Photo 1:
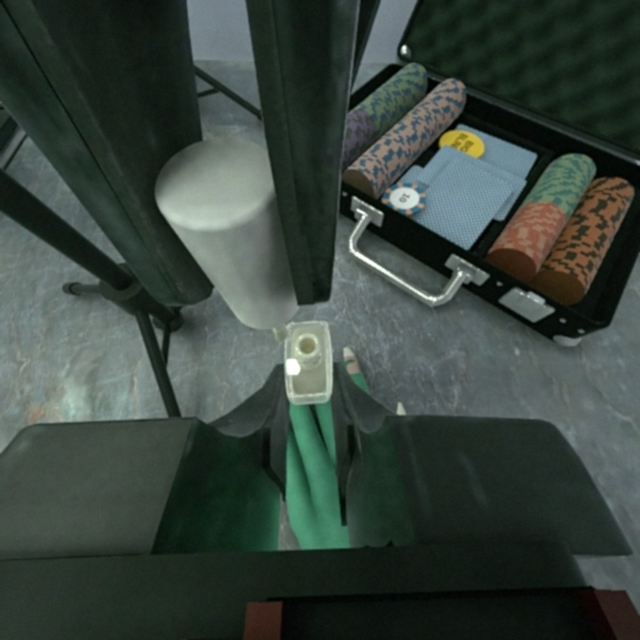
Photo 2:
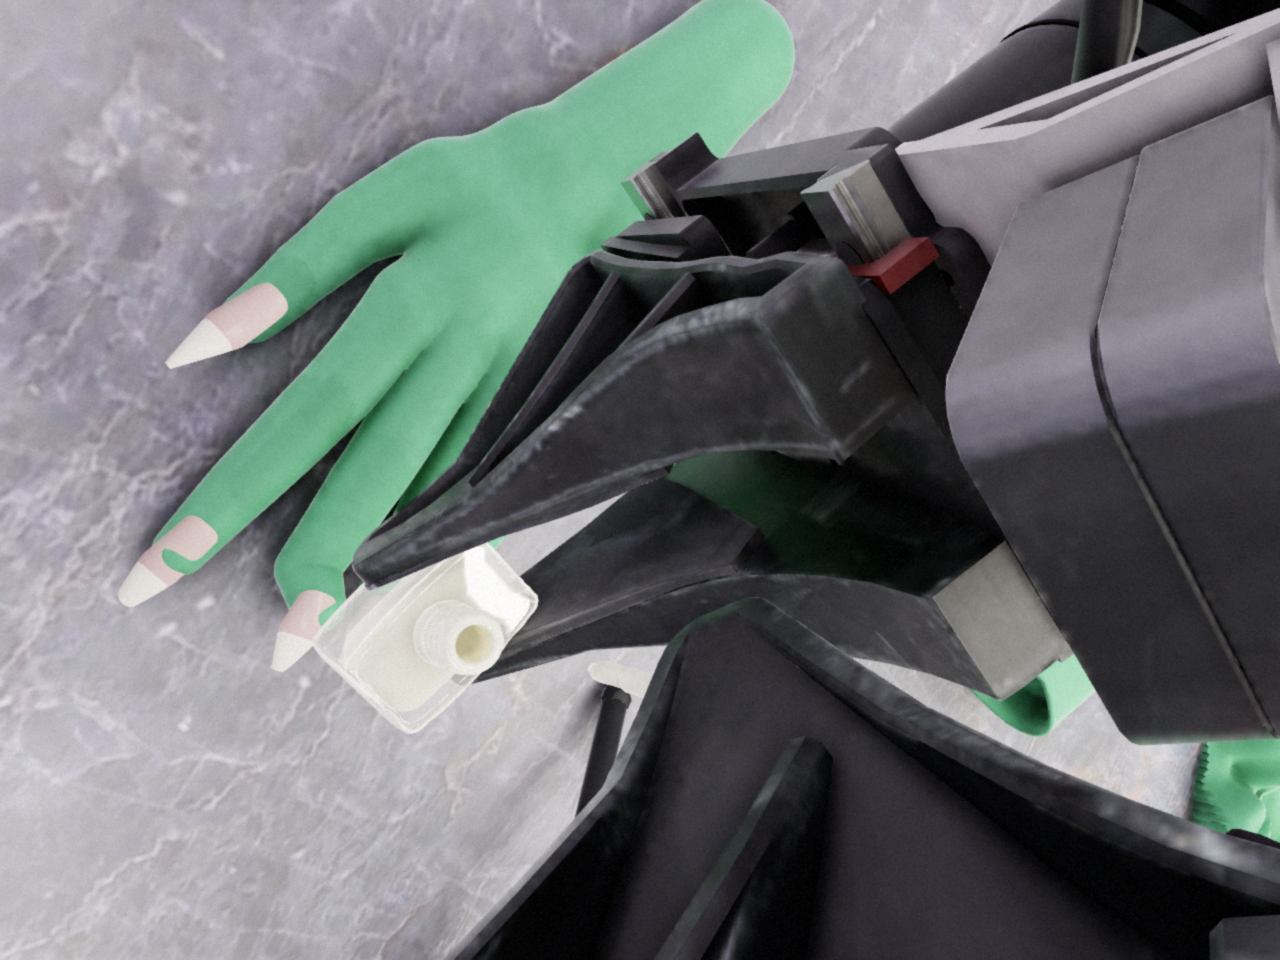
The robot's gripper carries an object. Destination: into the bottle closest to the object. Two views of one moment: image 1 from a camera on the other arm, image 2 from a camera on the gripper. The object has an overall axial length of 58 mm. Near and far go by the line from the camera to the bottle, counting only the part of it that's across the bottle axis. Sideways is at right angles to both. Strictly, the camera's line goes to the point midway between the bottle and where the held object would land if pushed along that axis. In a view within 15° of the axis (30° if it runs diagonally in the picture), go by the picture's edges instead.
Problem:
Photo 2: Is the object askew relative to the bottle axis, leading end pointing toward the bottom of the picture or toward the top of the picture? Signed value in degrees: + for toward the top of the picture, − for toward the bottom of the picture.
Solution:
1
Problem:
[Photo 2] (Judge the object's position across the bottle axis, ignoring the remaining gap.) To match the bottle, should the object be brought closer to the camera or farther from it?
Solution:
Closer
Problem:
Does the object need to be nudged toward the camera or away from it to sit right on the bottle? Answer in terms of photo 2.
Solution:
Toward it
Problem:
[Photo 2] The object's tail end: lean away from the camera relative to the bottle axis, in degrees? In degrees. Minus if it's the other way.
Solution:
1
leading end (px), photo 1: (283, 338)
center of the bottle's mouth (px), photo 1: (307, 345)
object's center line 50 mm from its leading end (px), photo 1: (236, 223)
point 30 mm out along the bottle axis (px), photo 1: (304, 315)
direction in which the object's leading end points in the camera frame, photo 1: [0.02, 0.39, 0.92]
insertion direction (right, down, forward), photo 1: [-0.01, 0.39, 0.92]
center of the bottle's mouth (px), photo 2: (475, 644)
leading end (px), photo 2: (594, 668)
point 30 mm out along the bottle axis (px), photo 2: (552, 669)
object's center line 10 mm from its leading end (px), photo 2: (628, 679)
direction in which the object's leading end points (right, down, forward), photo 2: [-0.53, -0.02, 0.85]
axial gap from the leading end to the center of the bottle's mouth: 26.8 mm
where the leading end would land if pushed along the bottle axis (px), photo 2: (522, 645)
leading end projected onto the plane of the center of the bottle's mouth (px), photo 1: (291, 360)
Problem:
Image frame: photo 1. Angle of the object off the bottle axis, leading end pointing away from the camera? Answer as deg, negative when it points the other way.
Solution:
0
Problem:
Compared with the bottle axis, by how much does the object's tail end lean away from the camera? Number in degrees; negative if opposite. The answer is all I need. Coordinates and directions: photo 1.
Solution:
0
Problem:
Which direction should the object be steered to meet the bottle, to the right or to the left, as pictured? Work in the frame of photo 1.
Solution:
It should be steered to the right.
